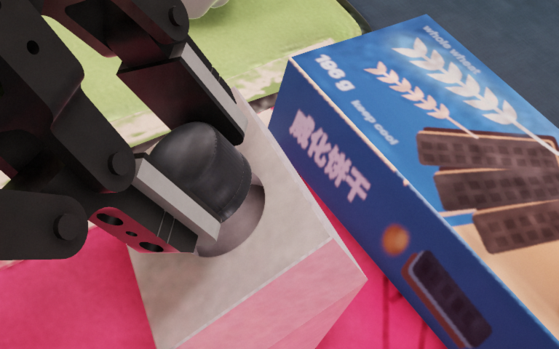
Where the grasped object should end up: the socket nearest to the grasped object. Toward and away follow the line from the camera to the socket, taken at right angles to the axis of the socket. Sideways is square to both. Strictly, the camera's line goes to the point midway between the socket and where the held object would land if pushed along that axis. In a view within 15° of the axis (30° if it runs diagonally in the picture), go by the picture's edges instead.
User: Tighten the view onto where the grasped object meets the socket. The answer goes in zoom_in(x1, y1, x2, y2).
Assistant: zoom_in(120, 100, 320, 300)
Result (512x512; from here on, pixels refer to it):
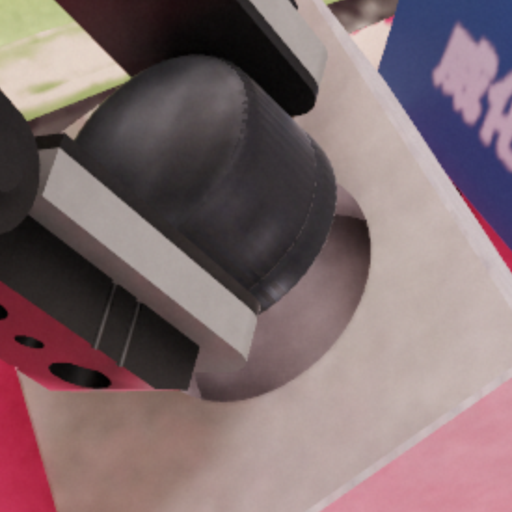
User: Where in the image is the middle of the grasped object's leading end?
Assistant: [238, 231]
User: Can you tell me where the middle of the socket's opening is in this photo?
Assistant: [255, 282]
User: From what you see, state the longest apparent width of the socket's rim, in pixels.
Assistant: 260
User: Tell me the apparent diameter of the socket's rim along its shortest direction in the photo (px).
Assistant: 187
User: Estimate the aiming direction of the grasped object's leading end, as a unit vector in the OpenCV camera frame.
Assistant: [0.48, 0.51, 0.71]
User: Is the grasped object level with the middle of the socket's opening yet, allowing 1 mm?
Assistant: no
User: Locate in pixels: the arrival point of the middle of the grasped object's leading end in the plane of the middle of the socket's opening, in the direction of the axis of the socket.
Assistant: [273, 263]
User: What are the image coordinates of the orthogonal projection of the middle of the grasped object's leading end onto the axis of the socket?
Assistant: [220, 250]
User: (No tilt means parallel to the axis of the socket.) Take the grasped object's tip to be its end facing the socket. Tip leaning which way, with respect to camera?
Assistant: Toward the camera.
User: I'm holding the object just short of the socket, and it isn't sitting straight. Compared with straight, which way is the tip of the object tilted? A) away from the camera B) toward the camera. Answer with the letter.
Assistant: B
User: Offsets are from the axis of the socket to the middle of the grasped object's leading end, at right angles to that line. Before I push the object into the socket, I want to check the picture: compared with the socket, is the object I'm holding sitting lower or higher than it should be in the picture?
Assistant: higher
